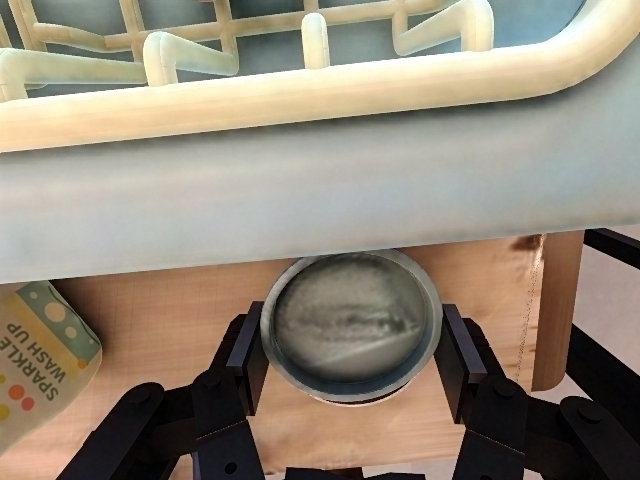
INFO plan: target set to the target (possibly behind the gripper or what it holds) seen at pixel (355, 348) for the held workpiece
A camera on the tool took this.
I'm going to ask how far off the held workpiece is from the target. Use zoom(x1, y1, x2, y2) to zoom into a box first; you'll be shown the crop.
zoom(130, 100, 500, 470)
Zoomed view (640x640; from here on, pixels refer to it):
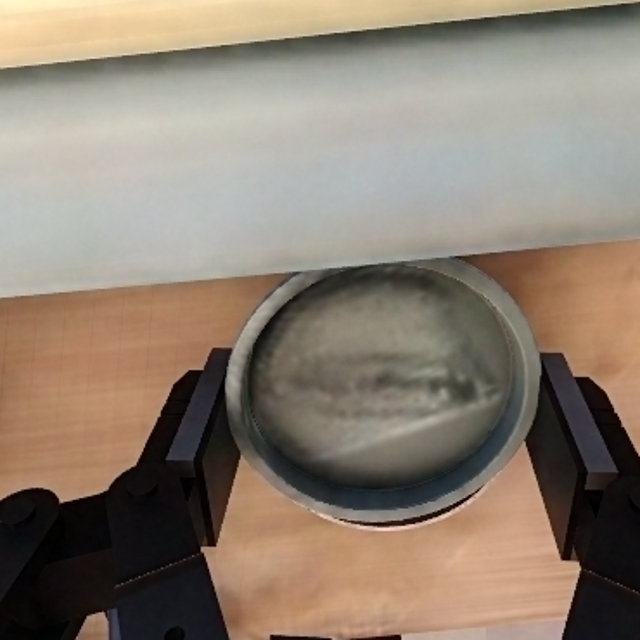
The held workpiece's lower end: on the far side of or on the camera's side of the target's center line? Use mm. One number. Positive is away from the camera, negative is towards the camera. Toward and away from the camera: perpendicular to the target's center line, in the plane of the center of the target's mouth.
-20.1
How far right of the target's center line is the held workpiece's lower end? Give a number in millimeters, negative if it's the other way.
0.0
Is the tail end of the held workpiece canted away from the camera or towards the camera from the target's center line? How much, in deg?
away, 1.0°
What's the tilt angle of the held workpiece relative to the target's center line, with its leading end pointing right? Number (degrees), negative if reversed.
-0.9
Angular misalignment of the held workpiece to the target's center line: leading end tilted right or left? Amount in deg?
left, 0.9°
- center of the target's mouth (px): [389, 429]
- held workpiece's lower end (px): [379, 375]
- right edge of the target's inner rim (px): [513, 408]
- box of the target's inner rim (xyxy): [268, 319, 512, 525]
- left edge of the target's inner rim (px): [268, 450]
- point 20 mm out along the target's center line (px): [400, 487]
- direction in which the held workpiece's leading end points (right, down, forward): [-0.04, -0.34, 0.94]
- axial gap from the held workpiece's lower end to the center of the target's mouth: 7.8 mm
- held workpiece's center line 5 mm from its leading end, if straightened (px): [382, 388]
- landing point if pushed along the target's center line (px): [376, 357]
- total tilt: 1.4°
